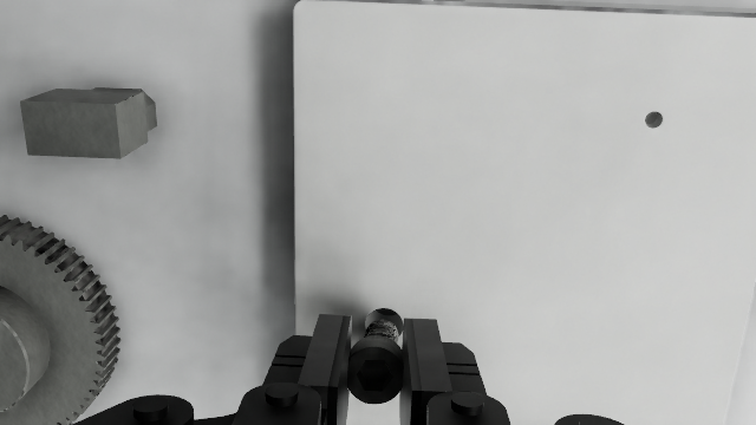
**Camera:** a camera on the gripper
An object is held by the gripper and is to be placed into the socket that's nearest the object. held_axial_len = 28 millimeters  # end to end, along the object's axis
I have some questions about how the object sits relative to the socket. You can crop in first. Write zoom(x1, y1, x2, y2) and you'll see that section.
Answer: zoom(300, 255, 470, 425)
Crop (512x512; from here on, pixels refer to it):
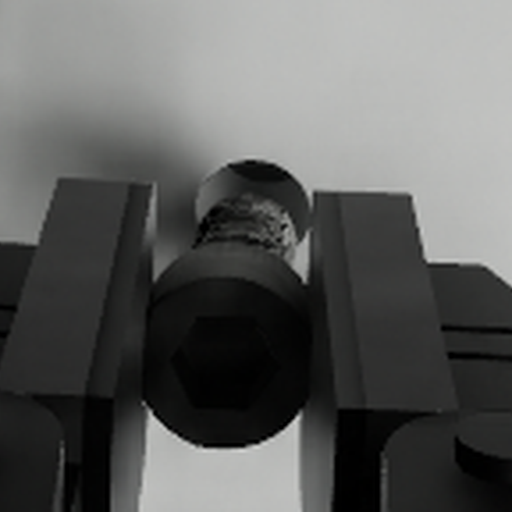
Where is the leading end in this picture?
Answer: [246, 241]
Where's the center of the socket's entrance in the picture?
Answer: [253, 212]
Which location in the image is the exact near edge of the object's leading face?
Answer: [254, 193]
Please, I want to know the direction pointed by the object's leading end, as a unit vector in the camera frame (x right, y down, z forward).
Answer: [0.06, -0.13, 0.99]
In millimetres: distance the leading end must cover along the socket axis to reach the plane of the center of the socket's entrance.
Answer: 1.1 mm
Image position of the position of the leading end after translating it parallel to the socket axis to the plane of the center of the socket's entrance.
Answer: [247, 234]
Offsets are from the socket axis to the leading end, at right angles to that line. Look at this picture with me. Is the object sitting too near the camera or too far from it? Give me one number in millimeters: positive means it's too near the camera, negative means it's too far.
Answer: -2.0 mm
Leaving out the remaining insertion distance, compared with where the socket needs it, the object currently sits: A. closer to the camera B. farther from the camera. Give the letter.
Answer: B
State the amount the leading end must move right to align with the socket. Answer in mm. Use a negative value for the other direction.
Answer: 0.1
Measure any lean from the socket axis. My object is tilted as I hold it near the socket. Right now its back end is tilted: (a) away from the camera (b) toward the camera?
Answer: b
